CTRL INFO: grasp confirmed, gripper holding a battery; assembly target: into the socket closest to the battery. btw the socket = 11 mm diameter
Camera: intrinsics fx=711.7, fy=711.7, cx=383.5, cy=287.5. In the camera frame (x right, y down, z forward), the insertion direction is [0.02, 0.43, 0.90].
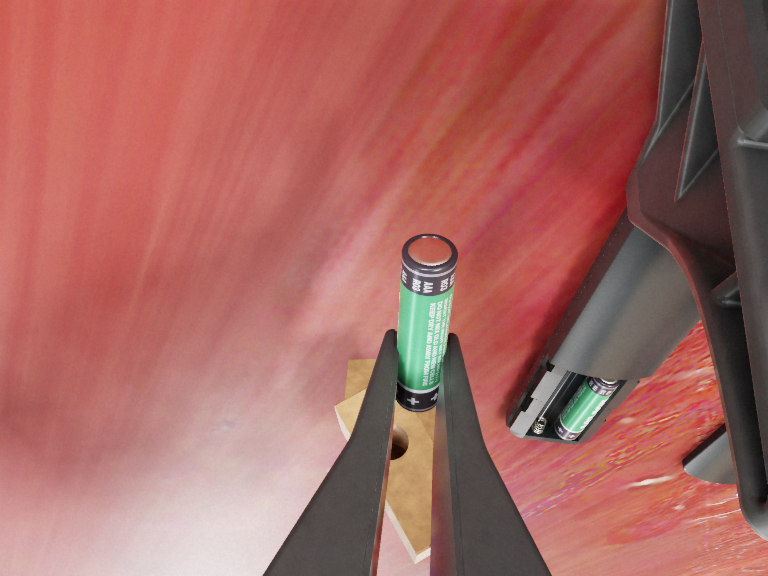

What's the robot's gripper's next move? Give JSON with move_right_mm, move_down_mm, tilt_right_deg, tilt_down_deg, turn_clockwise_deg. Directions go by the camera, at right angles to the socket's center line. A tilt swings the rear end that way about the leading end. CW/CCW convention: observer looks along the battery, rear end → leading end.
{"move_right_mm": -6.6, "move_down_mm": -3.9, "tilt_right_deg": -2, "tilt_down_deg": 20, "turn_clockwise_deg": 0}
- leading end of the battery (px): (416, 398)
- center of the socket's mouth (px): (390, 441)
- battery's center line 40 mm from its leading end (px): (428, 267)
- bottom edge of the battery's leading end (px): (417, 416)
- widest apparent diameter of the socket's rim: 37 px
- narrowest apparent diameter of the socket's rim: 36 px
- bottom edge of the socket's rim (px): (390, 460)
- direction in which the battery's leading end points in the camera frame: [-0.02, 0.71, 0.70]
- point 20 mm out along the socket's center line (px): (389, 424)
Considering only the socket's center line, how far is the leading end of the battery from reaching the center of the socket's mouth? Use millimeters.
Hard to tell from nearly end-on: roughly 47 to 70 mm. A side view would help.
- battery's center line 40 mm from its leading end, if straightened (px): (421, 331)
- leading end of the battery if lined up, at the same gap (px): (387, 381)
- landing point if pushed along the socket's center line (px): (412, 454)
